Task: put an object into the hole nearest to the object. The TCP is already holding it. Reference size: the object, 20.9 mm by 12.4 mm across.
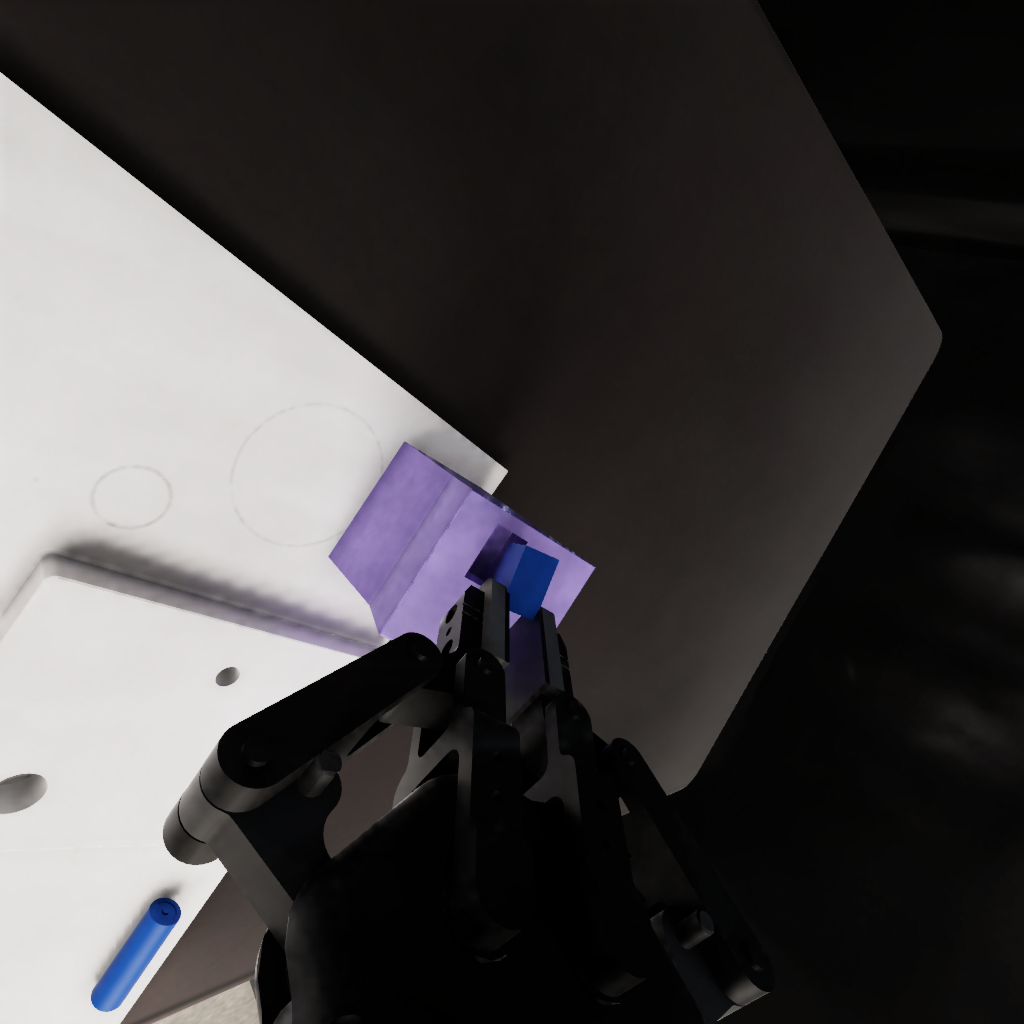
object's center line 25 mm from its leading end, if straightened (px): [531, 599]
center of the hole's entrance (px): [496, 559]

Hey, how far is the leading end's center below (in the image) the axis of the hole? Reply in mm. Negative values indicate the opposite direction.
4.2

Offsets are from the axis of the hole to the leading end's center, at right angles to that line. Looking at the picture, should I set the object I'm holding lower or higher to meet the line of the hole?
higher

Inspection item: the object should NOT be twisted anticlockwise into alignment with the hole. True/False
True

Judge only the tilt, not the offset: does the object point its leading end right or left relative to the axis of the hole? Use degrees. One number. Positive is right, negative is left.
1

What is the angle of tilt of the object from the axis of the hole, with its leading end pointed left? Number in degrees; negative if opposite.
-1
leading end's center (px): [505, 574]
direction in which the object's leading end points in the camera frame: [-0.32, -0.01, 0.95]
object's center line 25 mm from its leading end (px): [529, 583]

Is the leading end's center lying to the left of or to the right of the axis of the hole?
right

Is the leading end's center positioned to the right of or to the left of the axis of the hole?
right
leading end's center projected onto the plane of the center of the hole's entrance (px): [500, 569]
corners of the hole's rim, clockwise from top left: [498, 523], [527, 542], [494, 593], [464, 576]

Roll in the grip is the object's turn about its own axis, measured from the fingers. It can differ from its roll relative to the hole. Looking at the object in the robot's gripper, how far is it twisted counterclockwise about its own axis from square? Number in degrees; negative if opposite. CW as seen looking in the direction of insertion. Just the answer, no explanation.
7

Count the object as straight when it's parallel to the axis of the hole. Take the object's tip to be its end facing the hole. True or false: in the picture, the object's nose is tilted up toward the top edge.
False
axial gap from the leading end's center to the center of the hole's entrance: 4.9 mm
